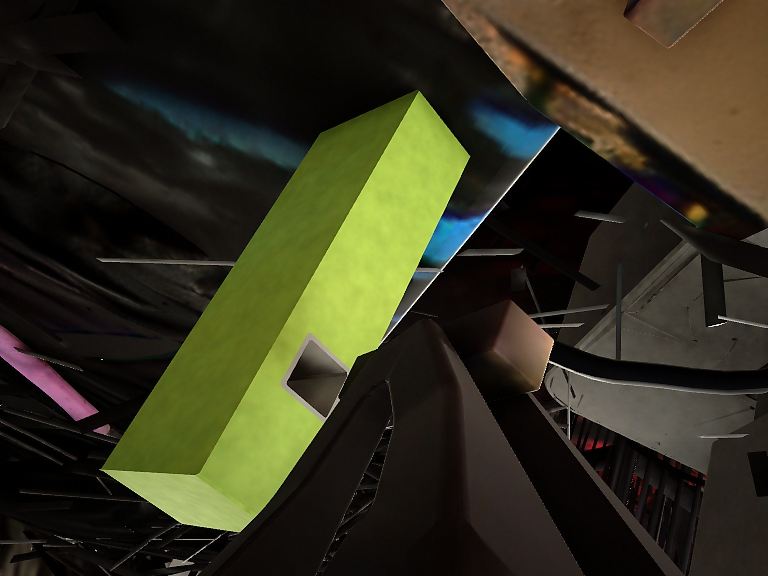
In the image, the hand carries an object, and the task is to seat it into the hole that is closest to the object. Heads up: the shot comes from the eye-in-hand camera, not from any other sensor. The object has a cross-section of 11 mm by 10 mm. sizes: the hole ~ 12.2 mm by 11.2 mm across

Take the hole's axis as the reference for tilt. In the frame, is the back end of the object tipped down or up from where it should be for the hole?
up
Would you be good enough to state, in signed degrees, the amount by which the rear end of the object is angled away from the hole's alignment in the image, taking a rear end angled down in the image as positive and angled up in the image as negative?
-8°
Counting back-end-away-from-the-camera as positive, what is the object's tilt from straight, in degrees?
-5 degrees
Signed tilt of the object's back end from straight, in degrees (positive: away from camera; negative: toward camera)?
-5°
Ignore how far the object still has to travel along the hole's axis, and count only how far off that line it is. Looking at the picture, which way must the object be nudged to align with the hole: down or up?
Up
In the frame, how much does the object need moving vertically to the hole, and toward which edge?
3.5 mm, toward the top edge
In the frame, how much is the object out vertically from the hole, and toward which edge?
3.5 mm, toward the bottom edge
